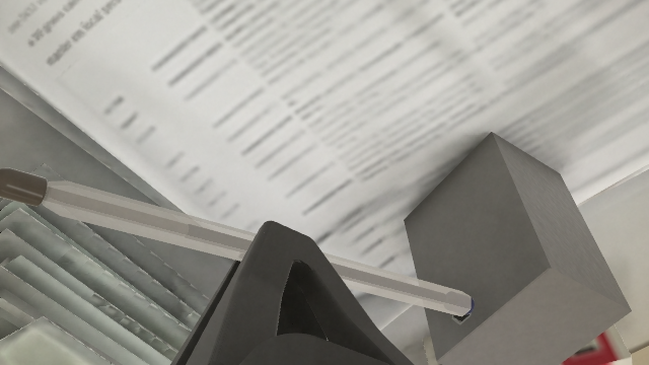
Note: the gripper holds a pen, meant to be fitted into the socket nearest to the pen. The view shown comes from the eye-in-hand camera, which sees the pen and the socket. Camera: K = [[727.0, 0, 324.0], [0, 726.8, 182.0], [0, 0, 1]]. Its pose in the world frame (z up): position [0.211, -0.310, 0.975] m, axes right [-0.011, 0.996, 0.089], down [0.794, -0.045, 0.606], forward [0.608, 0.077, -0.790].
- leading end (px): [467, 305]
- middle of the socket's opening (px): [462, 309]
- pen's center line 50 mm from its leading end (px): [343, 272]
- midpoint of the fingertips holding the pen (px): [277, 243]
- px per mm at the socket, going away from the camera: 1.9
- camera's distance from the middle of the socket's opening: 24.8 cm
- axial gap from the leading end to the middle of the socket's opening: 9.2 mm
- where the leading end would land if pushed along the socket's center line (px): [489, 315]
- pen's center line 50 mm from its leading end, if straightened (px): [336, 243]
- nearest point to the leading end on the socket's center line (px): [441, 300]
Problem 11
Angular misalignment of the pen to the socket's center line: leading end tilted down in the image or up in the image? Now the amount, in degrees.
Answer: up, 7°
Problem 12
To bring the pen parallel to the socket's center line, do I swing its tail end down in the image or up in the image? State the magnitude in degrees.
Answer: up, 7°
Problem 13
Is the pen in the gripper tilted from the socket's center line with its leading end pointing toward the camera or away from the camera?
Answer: away
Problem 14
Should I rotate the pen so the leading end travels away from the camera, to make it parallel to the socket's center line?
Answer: no
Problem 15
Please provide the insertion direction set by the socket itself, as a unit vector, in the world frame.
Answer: [0.57, 0.82, 0.00]
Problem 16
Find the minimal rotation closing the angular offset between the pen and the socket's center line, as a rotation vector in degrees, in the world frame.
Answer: [10, -7, 0]
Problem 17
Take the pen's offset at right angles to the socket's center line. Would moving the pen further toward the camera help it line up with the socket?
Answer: No
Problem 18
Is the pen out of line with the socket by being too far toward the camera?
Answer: Yes
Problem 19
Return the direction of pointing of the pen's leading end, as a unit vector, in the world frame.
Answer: [0.55, 0.81, -0.21]
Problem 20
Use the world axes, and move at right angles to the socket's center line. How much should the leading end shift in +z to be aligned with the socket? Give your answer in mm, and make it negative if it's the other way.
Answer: -9.8
